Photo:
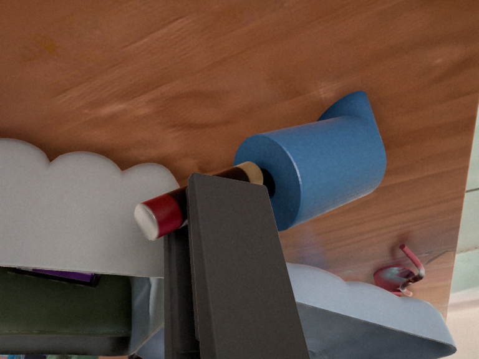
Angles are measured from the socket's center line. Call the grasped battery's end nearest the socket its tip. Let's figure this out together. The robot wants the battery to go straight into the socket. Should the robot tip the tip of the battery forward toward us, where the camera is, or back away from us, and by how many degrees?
Forward toward us, 6 degrees.
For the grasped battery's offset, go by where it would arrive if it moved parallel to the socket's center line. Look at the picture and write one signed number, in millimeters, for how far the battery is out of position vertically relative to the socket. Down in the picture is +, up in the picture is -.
-3.9 mm
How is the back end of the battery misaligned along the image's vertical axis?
Tilted down
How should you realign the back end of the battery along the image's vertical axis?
Tilt it up
